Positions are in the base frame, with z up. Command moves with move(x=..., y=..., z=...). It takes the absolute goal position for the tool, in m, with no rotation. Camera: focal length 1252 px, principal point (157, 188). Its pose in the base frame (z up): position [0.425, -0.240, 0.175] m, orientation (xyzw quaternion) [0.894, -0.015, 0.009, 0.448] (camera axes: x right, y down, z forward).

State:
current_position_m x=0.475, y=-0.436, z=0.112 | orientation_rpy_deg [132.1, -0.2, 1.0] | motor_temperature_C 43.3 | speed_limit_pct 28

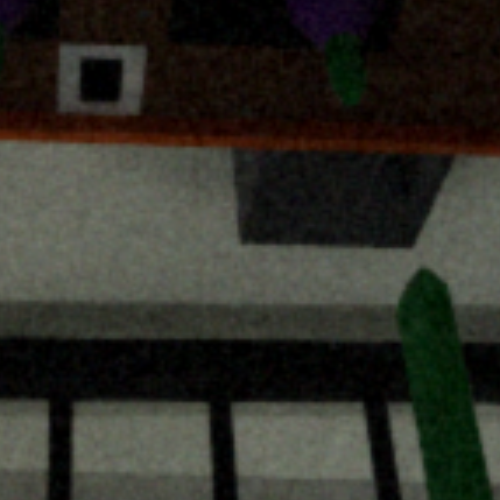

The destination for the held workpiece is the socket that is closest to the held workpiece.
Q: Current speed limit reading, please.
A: 28%
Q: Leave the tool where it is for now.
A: move(x=0.475, y=-0.436, z=0.112)
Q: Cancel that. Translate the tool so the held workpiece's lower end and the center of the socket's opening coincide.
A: move(x=0.475, y=-0.434, z=0.089)
